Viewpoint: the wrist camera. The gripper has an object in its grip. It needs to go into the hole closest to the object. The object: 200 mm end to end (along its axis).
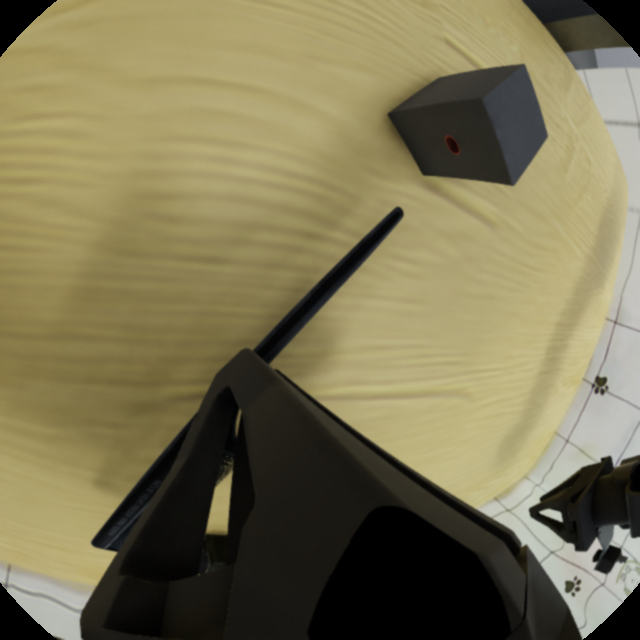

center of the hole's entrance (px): (452,145)
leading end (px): (401,209)
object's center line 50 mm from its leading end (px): (293,321)
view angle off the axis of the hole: 47°
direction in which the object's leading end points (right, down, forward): [0.69, -0.72, 0.05]
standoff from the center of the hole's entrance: 34.5 mm
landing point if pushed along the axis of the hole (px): (455,155)
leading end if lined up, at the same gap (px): (396,199)
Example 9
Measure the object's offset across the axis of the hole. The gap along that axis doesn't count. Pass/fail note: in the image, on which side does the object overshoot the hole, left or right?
Right
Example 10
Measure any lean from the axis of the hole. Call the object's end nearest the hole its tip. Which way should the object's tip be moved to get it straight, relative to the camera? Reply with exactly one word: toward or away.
toward
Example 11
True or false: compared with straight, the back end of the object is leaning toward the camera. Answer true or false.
true
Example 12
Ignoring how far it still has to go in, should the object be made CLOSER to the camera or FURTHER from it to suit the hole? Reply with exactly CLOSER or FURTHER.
CLOSER
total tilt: 4°
